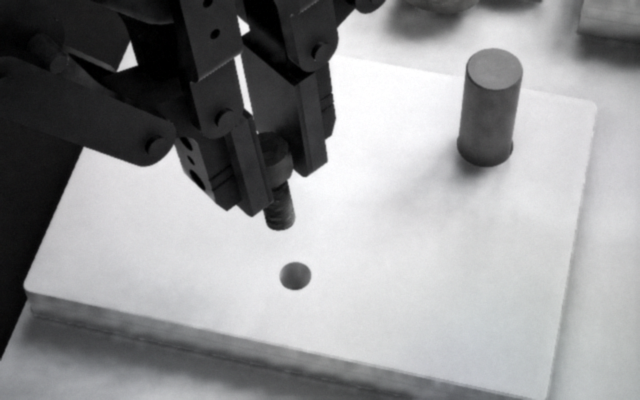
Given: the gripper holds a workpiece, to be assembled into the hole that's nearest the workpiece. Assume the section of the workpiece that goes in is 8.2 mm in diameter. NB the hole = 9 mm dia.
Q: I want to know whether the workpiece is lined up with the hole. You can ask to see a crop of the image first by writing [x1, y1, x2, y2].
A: [160, 90, 370, 300]
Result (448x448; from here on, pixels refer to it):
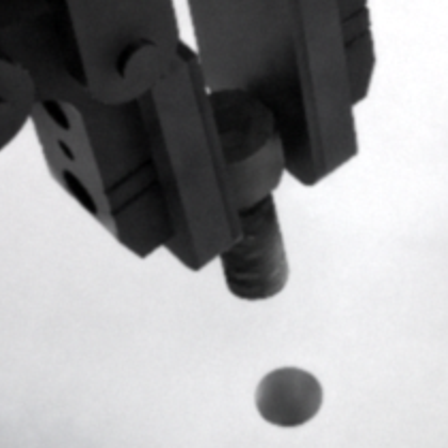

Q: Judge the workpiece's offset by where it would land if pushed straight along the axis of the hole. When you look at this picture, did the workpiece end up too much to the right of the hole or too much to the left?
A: left

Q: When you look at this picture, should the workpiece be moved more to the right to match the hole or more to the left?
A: right

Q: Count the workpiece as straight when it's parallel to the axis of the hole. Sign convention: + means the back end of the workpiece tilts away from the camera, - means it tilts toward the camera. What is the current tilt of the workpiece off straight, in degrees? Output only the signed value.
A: +8

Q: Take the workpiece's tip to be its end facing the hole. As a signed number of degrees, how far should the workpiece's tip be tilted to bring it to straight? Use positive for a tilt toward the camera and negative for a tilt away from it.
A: -8°

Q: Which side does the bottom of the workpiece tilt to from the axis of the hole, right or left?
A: Right

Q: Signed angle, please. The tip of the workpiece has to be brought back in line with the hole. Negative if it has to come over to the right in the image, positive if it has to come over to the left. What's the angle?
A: 5°

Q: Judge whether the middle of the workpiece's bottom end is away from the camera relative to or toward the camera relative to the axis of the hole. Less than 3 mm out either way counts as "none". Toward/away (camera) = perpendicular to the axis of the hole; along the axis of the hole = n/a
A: Away
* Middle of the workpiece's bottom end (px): (258, 278)
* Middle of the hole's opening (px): (288, 396)
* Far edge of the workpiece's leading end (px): (256, 253)
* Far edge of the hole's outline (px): (285, 367)
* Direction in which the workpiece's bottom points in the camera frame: [0.13, 0.65, 0.75]
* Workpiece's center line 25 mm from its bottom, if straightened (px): (248, 164)
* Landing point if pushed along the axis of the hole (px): (267, 373)
